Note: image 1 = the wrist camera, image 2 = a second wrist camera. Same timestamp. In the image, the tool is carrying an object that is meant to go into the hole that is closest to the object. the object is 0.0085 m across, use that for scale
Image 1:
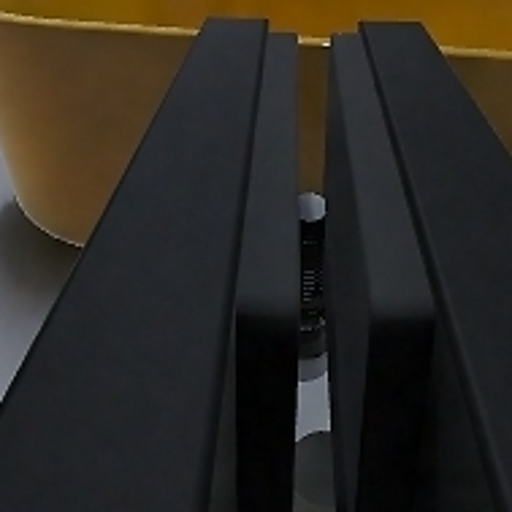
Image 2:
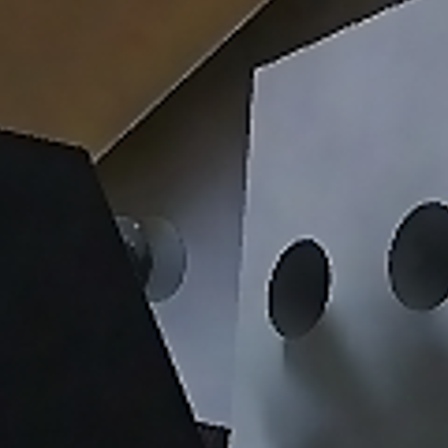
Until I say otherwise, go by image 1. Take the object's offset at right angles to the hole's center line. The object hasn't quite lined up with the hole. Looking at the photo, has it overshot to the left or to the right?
It has overshot to the left.
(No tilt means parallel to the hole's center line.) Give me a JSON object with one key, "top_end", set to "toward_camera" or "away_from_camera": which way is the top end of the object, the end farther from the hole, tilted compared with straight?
{"top_end": "toward_camera"}
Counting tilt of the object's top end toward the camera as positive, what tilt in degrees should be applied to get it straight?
-19.6°
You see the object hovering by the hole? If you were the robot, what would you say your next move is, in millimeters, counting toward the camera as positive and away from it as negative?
+2.1 mm
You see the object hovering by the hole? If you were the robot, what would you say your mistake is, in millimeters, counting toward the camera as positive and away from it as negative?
-2.1 mm
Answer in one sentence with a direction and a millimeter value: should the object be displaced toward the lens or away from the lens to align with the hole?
It should be displaced 2.1 mm toward the lens.
